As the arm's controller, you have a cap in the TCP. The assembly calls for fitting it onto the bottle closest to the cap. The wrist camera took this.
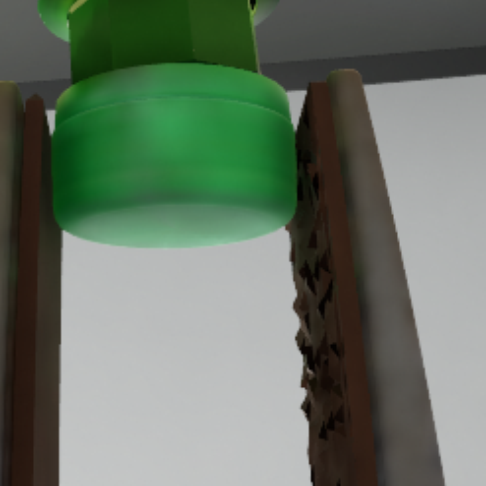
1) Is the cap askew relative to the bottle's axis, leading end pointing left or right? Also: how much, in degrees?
Right, 3.5°
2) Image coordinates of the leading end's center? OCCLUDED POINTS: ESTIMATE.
(172, 107)
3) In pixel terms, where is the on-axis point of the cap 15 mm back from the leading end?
(175, 225)
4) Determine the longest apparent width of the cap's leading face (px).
234 px
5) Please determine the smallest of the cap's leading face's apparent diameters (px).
80 px
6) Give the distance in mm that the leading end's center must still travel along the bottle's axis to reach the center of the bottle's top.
1.4 mm
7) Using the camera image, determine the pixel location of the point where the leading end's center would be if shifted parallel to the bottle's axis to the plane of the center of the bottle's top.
(171, 97)
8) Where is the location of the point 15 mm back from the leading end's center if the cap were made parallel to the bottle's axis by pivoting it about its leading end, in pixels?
(183, 224)
